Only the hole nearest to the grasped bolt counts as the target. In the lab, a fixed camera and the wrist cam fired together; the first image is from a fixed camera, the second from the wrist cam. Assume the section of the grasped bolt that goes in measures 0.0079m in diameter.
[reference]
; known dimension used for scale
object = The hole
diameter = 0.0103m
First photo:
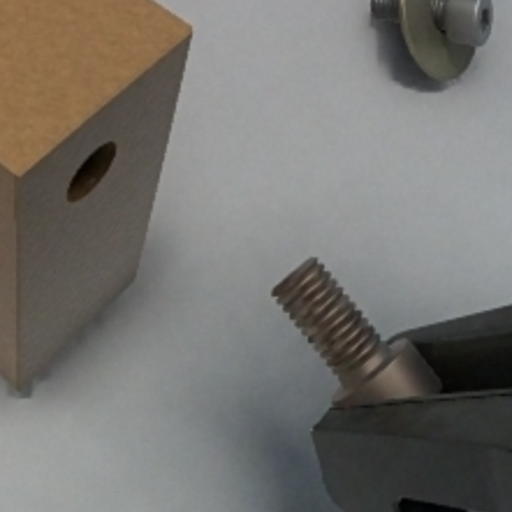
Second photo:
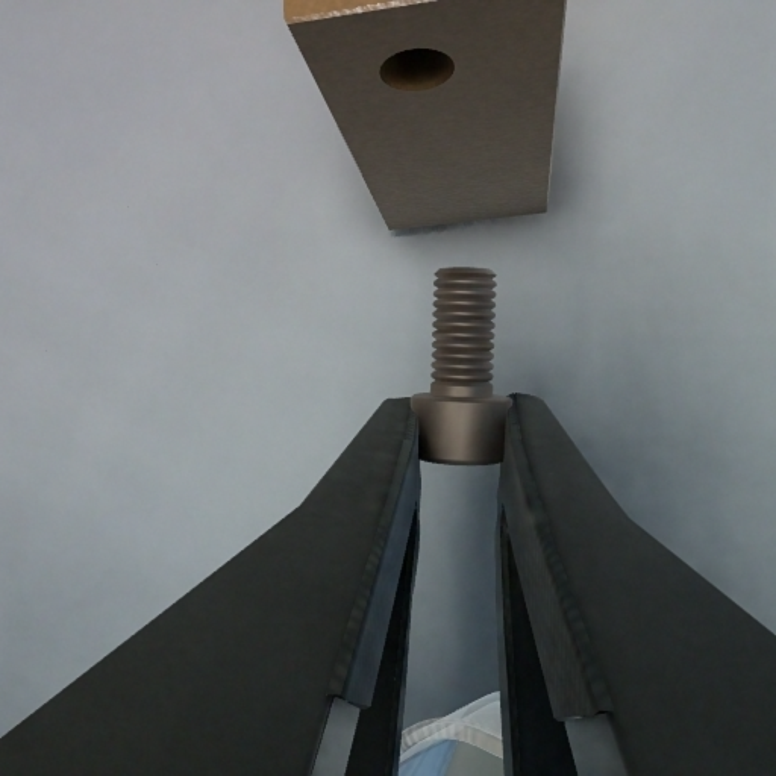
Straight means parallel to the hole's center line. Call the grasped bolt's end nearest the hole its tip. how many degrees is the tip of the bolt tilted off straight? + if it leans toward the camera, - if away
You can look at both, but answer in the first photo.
+7°
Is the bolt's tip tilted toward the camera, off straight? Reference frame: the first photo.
Yes.
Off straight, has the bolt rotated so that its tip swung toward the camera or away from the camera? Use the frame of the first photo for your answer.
Toward the camera
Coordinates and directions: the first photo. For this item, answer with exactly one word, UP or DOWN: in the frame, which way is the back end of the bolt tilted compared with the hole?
DOWN
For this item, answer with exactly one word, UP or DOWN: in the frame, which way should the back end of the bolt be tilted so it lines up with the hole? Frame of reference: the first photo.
UP
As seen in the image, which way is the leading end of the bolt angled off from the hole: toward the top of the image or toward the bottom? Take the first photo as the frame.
top
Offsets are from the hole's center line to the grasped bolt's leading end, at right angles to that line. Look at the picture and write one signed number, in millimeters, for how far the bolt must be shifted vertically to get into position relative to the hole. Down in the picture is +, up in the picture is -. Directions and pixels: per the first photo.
+6 mm
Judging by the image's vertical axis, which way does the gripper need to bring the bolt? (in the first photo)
Down
